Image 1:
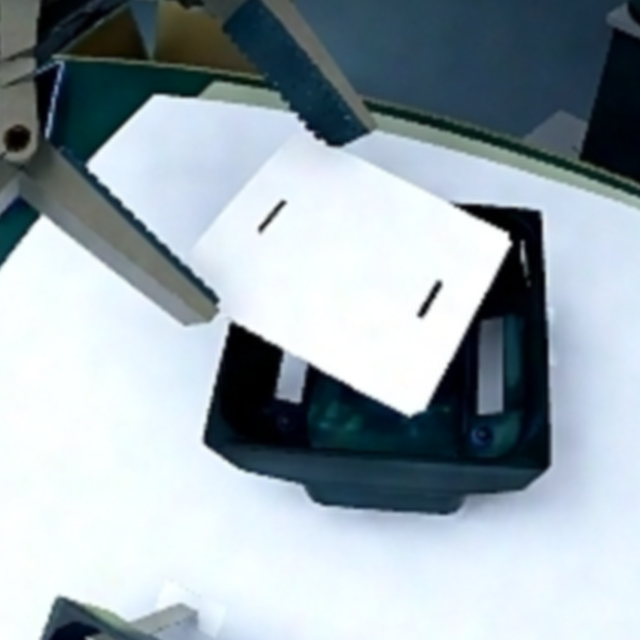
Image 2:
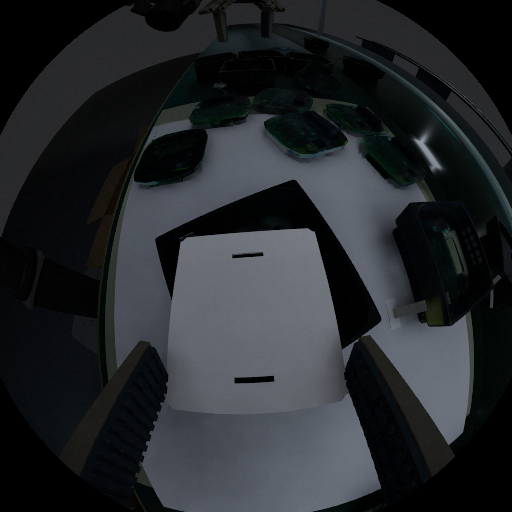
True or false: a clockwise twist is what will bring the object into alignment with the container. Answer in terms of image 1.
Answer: False
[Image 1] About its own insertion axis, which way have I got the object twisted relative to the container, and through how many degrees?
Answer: Clockwise, through 21.6 degrees.
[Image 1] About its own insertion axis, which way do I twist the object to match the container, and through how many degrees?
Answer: Counterclockwise, through 21.6 degrees.
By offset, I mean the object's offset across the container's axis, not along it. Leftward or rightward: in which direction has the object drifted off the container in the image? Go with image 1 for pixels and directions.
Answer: Leftward
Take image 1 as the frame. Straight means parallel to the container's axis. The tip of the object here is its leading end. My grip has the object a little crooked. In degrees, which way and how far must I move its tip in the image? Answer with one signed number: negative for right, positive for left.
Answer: -10.5°
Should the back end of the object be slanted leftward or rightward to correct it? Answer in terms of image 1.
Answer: It should be slanted leftward.
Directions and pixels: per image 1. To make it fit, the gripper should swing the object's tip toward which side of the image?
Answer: Right
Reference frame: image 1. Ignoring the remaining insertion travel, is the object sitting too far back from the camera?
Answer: Yes.
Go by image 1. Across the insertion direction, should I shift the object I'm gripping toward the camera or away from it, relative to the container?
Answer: I should shift it toward the camera.
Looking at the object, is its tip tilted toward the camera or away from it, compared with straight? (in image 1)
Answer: away
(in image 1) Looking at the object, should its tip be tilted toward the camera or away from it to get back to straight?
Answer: toward
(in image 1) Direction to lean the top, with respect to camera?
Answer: Away from the camera.
